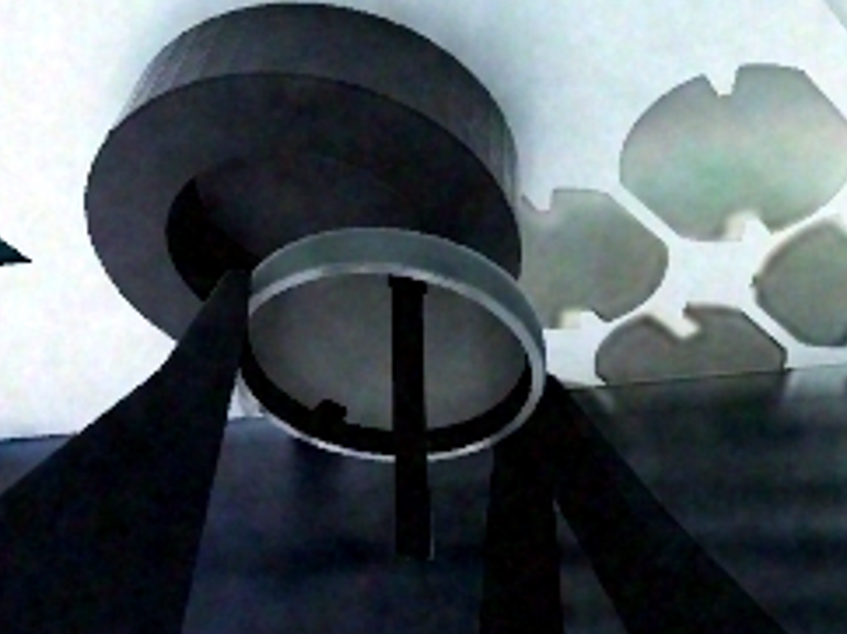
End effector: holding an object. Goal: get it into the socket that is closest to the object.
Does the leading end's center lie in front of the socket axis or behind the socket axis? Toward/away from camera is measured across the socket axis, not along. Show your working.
Leading end at (388, 327), socket at (300, 257)
Gap along the axis ≈ 22.0 mm
Pushed straight in, it lands at (401, 230)
Its miss has a component of 45.7 px toward the viewer
Scale that way ≈ 3.92 px/mm
Offset = 45.7 / 3.92 = 11.7 mm
So: In front

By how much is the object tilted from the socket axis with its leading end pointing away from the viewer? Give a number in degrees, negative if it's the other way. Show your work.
If it were straight, the object would be seen about 50° from end-on
It's seen about 51° from end-on
Its back end leans 51 - 50 = 1° away from the viewer, so its leading end points toward the viewer
So: -1
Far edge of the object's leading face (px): (367, 409)
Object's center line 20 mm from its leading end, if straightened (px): (374, 439)
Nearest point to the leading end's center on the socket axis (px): (277, 353)
